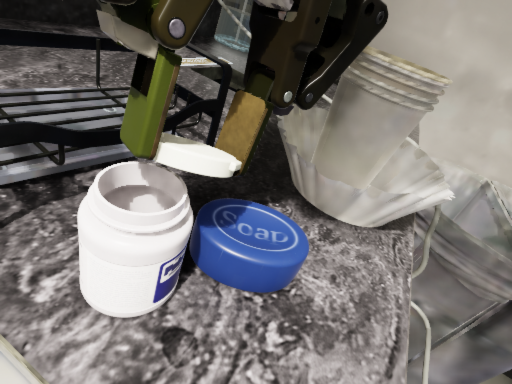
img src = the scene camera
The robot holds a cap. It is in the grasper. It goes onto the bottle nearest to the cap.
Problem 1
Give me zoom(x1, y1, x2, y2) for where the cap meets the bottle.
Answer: zoom(40, 30, 350, 340)
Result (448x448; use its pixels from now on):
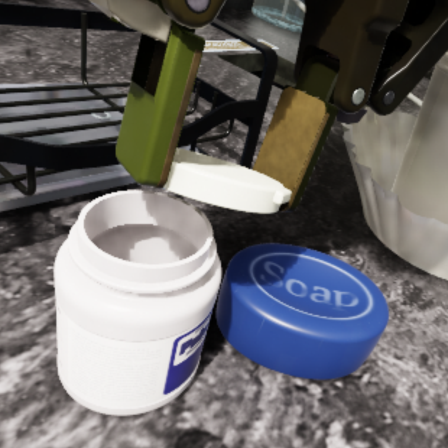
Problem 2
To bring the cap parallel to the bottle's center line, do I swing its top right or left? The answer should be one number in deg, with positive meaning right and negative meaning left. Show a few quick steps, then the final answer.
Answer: Bottom at (210, 189)
10 mm back along its center line: (218, 157)
If it were straight, that would be at (216, 160)
The difference has a component of 2.9 px right
At about 3.48 px/mm, that's 2.9 / 3.48 = 0.8 mm
Its top leans asin(0.8 / 10) = 5° that way, so its bottom points left
=> -5
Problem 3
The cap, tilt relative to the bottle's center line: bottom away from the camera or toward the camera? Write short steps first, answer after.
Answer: If it were straight, the cap would be seen about 59° from end-on
It's seen about 80° from end-on
Its top leans 80 - 59 = 21° away from the camera, so its bottom points toward the camera
=> toward
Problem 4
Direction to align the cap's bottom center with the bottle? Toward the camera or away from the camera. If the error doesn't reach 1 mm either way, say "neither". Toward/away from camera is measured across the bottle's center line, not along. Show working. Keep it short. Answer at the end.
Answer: Bottom at (210, 189), bottle at (149, 225)
Gap along the axis ≈ 11.3 mm
Pushed straight on, it lands at (204, 219)
Its miss has a component of 14.4 px away from the camera
Scale that way ≈ 1.94 px/mm
Offset = 14.4 / 1.94 = 7.4 mm
=> toward
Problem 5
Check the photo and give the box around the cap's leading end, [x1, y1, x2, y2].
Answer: [135, 167, 278, 214]
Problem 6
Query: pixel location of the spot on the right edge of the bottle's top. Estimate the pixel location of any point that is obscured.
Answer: (213, 234)
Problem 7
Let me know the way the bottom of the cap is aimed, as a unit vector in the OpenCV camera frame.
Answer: [-0.31, 0.93, 0.20]
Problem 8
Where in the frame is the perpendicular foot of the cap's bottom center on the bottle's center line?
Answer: (153, 193)
